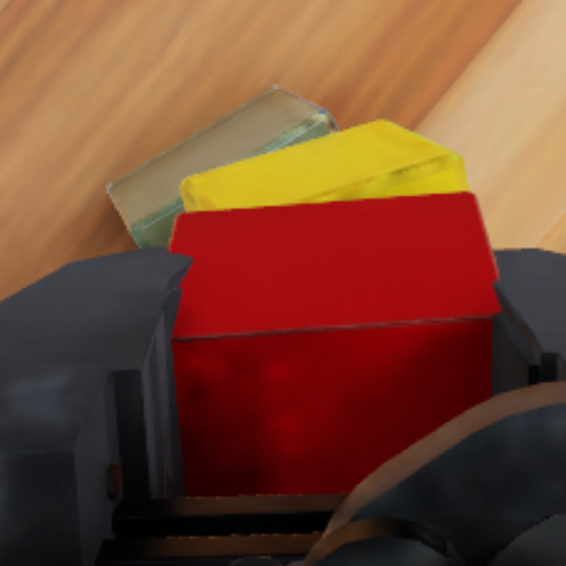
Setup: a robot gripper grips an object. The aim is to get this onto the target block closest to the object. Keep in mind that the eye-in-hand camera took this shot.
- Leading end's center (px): (335, 328)
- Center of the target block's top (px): (374, 309)
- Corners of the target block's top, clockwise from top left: (220, 226), (467, 151), (515, 385), (285, 463)
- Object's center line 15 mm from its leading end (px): (337, 399)
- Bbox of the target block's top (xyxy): [220, 151, 515, 463]
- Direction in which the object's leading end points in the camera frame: [0.00, -0.42, 0.91]
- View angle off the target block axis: 24°
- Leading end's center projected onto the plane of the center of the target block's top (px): (303, 295)
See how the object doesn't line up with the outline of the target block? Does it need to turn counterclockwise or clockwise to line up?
counterclockwise
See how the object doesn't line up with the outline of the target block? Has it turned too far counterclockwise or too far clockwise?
clockwise
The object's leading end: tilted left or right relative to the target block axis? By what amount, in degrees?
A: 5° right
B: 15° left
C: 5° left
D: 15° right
D
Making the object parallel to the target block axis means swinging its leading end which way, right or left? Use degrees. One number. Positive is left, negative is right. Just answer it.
15
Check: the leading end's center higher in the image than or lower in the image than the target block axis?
Higher
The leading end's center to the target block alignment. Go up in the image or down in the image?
Down
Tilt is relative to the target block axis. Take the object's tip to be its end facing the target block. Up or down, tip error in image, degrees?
Up 9°
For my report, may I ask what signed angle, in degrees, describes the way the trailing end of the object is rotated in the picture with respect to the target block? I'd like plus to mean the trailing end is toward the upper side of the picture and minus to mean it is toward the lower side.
-9°
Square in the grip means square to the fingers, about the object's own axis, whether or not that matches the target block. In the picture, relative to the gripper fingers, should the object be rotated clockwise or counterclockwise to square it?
It should be rotated clockwise.
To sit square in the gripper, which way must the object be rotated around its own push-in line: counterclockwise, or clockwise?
It must be rotated clockwise, by 3 degrees.
